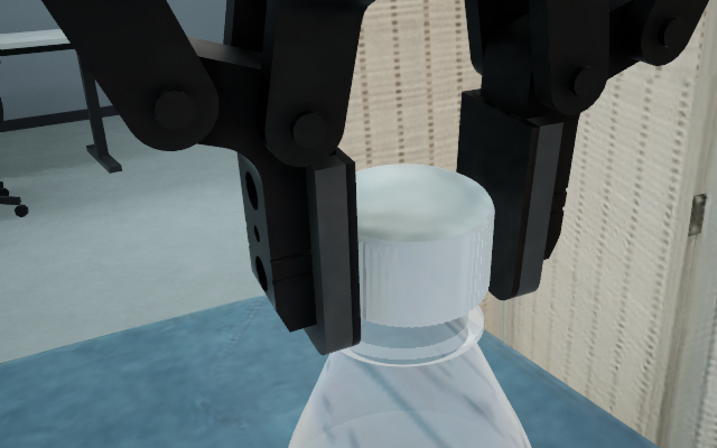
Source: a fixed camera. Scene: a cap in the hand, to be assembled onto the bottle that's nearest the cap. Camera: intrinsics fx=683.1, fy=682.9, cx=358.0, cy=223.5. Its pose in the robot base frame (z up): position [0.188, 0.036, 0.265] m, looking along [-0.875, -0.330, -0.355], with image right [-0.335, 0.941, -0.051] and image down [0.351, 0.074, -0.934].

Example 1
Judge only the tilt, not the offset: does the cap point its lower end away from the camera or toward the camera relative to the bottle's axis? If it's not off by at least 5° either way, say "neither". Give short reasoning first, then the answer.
Lower end at [405, 277]
10 mm back along its center line: [406, 233]
If it were straight, that would be at [404, 230]
The difference has a component of 2.9 px toward the camera
At about 1.92 px/mm, that's 2.9 / 1.92 = 1.5 mm
Its tail end leans asin(1.5 / 10) = 9° that way, so its lower end points away from the camera
Final answer: away

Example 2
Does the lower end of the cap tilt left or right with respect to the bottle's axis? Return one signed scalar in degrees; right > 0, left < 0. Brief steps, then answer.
Lower end at [405, 277]
10 mm back along its center line: [406, 233]
If it were straight, that would be at [404, 230]
The difference has a component of 2.2 px right
At about 5.21 px/mm, that's 2.2 / 5.21 = 0.4 mm
Its tail end leans asin(0.4 / 10) = 2° that way, so its lower end points left
Final answer: -2

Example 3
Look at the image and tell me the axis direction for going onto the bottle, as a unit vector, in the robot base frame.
[0.00, 0.00, -1.00]

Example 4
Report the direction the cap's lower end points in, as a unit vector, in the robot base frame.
[-0.13, -0.08, -0.99]

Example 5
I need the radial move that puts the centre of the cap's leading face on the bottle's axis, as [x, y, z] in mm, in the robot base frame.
[0.3, -0.5, 0.0]

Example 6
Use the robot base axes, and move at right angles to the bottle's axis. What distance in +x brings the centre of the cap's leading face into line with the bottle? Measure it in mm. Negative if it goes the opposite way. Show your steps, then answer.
Move right ≈ -0.6 mm, along [-0.29, 0.96, 0.00]
Move away from the camera ≈ -0.2 mm, along [-0.96, -0.29, 0.00]
x: -0.6 × -0.29 + -0.2 × -0.96 = 0.4 mm
Final answer: 0.4

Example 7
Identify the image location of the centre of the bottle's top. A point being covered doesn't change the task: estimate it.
[403, 314]

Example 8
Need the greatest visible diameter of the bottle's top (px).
160 px

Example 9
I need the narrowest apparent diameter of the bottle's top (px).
77 px

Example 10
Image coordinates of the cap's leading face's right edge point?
[488, 277]

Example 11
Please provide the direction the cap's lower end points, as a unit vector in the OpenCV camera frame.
[0.02, 0.87, 0.49]

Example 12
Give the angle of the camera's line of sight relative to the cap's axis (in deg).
56°

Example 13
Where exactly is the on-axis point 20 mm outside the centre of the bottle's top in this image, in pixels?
[400, 222]

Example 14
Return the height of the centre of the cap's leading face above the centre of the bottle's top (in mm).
8.3 mm
